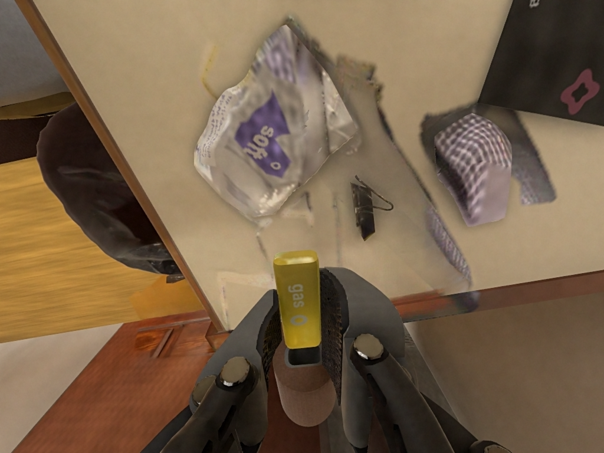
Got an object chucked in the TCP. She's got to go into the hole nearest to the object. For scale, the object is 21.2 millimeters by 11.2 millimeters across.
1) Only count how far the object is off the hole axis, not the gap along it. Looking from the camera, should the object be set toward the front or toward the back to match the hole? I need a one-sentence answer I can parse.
It should be set toward the back.
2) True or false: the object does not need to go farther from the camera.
False
